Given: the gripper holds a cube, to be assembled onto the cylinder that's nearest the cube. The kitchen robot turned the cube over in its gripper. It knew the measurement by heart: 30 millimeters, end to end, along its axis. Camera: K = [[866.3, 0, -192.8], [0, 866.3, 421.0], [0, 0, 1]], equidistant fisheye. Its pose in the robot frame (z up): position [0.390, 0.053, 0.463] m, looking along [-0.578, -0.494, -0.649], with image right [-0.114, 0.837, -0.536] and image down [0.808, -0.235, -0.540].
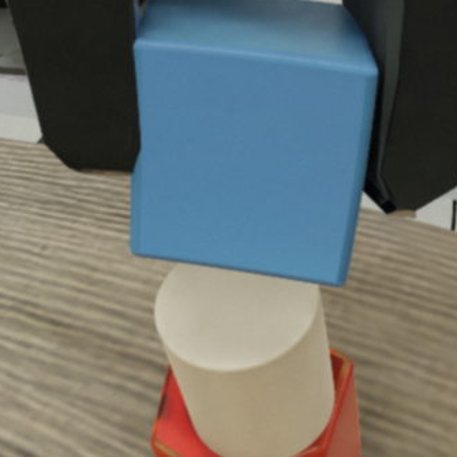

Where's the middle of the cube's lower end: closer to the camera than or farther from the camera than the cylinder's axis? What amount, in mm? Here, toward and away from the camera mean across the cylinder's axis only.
Closer, 6 mm

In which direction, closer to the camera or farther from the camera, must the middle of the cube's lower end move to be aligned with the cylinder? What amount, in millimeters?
Farther, 6 mm
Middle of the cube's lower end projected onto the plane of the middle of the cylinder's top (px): (267, 320)
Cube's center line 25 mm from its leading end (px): (253, 53)
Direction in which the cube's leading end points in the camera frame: [0.18, 0.74, 0.64]

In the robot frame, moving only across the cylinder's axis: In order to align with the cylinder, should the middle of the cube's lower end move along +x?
No
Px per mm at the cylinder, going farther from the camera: 4.6
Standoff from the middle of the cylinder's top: 22 mm
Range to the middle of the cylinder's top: 14.8 cm

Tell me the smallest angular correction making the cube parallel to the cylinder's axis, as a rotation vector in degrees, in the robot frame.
[20, 12, 0]
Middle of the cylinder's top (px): (235, 298)

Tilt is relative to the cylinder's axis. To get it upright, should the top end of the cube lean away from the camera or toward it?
toward

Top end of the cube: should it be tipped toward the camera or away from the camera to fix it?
toward

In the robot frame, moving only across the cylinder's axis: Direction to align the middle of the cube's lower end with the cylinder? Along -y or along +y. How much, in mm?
-y, 4 mm

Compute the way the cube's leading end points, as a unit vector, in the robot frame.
[0.21, -0.34, -0.92]
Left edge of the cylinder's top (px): (153, 320)

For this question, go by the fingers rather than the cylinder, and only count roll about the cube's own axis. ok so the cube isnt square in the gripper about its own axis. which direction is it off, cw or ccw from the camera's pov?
cw

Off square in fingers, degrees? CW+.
+6°
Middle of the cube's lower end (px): (242, 222)

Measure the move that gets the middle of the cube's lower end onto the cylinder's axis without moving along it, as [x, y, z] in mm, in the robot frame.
[-6.5, -4.2, 0.0]
